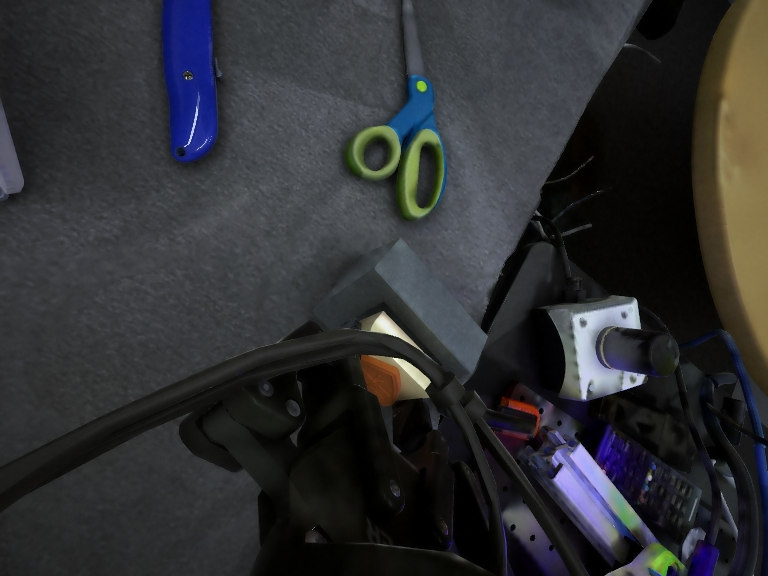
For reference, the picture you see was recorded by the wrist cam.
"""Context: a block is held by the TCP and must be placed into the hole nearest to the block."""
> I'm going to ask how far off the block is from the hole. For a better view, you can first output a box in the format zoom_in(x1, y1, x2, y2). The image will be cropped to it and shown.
zoom_in(290, 210, 510, 430)
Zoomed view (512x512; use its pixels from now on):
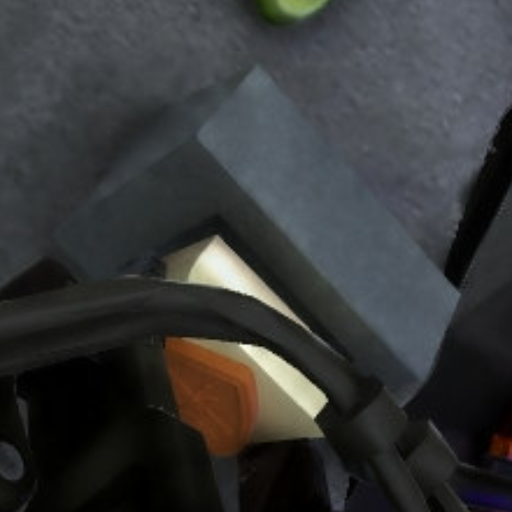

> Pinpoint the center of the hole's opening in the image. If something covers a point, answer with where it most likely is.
(228, 312)

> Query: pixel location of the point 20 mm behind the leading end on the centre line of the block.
(188, 389)

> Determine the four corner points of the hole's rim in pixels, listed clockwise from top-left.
(114, 268), (218, 212), (357, 361), (236, 392)

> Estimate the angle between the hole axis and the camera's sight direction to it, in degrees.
57°

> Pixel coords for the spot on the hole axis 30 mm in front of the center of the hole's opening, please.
(170, 398)

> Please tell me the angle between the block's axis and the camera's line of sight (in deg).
59°

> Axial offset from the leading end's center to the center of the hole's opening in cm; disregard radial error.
0.71 cm

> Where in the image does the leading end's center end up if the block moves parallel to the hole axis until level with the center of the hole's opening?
(235, 307)

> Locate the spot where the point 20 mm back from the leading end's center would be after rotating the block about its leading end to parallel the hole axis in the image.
(183, 385)

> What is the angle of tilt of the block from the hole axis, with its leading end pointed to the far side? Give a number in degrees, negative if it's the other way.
0

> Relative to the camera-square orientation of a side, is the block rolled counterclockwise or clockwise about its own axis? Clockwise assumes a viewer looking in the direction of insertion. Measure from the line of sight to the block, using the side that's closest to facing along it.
clockwise

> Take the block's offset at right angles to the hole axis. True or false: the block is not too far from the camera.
True

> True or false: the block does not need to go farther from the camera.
False

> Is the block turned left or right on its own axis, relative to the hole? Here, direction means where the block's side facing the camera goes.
right

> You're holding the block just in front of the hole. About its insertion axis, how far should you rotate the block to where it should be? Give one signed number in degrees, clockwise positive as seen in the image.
-3°

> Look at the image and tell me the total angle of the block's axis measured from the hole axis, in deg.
4°
